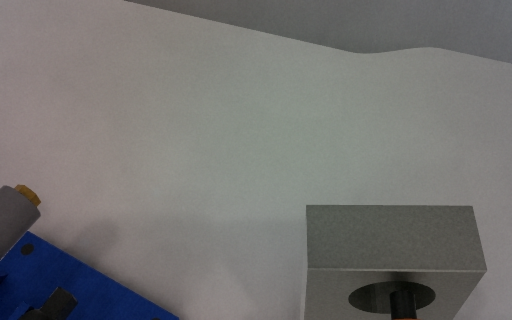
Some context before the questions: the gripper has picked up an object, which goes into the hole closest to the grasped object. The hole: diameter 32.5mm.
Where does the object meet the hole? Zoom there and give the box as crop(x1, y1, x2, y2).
crop(320, 140, 500, 320)
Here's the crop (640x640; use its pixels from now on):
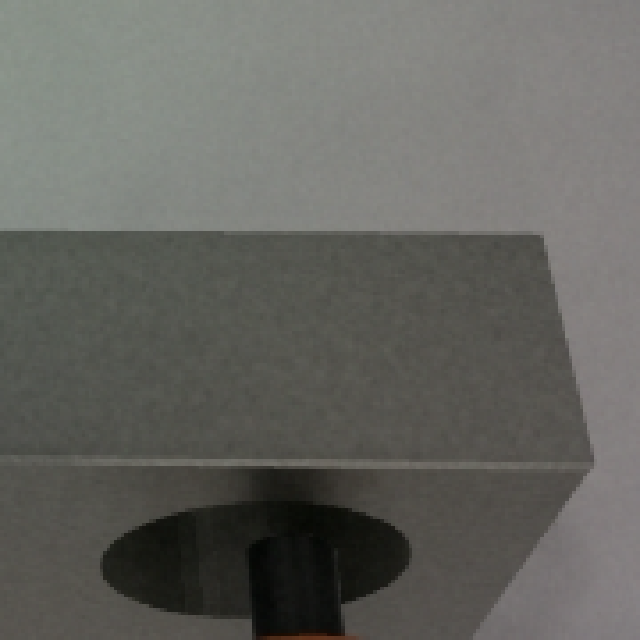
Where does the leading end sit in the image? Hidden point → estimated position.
[289, 546]
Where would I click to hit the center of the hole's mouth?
[253, 563]
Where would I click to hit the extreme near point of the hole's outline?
[245, 502]
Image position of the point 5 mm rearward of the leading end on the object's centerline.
[294, 593]
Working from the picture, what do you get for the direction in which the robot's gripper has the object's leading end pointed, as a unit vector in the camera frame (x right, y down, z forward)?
[0.05, -0.83, 0.55]
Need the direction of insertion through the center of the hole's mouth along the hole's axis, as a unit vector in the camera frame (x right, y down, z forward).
[0.03, -0.81, 0.59]
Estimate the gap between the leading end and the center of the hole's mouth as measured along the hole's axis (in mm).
1.5 mm
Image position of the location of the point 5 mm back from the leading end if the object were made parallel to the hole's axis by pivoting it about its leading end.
[295, 593]
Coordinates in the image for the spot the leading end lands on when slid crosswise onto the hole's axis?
[255, 576]
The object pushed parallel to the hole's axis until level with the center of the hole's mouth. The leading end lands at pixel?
[288, 532]
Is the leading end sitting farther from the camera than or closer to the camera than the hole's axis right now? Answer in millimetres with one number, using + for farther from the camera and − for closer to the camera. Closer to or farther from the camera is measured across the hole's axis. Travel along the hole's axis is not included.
-7.7
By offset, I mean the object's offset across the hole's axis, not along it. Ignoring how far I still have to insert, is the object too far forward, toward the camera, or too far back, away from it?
It's too far forward.
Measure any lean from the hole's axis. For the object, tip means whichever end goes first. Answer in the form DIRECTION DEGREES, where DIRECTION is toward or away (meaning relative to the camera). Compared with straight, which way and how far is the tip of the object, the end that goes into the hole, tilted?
toward 2.4
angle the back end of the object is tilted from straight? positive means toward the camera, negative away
-2.4°
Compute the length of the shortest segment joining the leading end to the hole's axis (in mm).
8.6 mm
